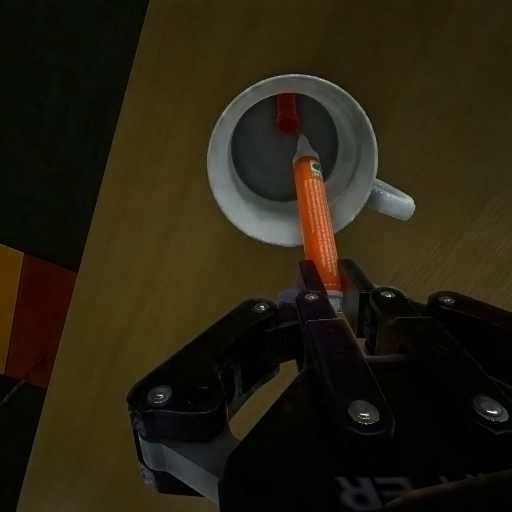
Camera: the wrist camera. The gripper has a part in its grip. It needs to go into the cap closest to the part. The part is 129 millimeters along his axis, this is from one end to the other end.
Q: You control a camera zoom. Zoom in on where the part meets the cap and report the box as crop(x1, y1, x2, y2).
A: crop(250, 100, 350, 200)
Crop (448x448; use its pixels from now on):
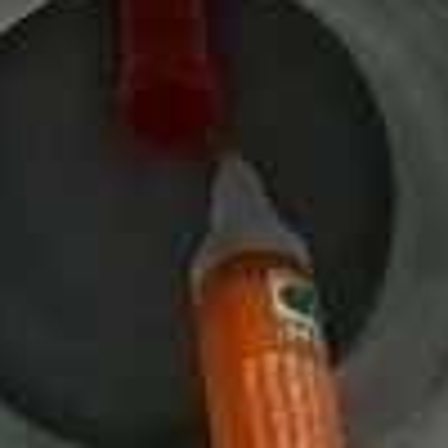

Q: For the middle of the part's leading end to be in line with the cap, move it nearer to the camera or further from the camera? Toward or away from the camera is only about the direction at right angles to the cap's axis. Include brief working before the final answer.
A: Leading end at (231, 156), cap at (170, 114)
Gap along the axis ≈ 8.6 mm
Pushed straight in, it lands at (227, 114)
Its miss has a component of 7.6 px further from the camera
Scale that way ≈ 4.93 px/mm
Offset = 7.6 / 4.93 = 1.5 mm
So: nearer

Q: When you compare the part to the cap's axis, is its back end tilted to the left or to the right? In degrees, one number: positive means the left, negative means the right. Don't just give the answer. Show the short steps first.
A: Leading end at (231, 156)
50 mm back along its center line: (270, 397)
If it were straight, that would be at (259, 434)
The difference has a component of 12.7 px to the right
At about 7.52 px/mm, that's 12.7 / 7.52 = 1.7 mm
Its back end leans asin(1.7 / 50) = 2° that way, so its leading end points to the left
So: -2

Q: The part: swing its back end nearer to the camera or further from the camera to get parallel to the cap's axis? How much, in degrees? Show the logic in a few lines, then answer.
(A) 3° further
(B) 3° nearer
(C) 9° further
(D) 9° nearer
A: Leading end at (231, 156)
50 mm back along its center line: (270, 397)
If it were straight, that would be at (259, 434)
The difference has a component of 31.8 px nearer to the camera
At about 4.26 px/mm, that's 31.8 / 4.26 = 7.5 mm
Its back end leans asin(7.5 / 50) = 9° that way, so its leading end points further from the camera
So: C

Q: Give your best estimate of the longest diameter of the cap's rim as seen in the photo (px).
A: 84 px

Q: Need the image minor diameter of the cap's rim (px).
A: 63 px

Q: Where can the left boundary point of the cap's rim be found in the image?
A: (128, 120)

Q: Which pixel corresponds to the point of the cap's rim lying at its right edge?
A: (212, 108)

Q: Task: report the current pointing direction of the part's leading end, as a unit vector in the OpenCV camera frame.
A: [-0.03, -0.83, 0.55]

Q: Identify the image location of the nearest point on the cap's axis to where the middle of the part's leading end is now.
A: (173, 157)

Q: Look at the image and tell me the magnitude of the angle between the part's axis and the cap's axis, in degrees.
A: 9°
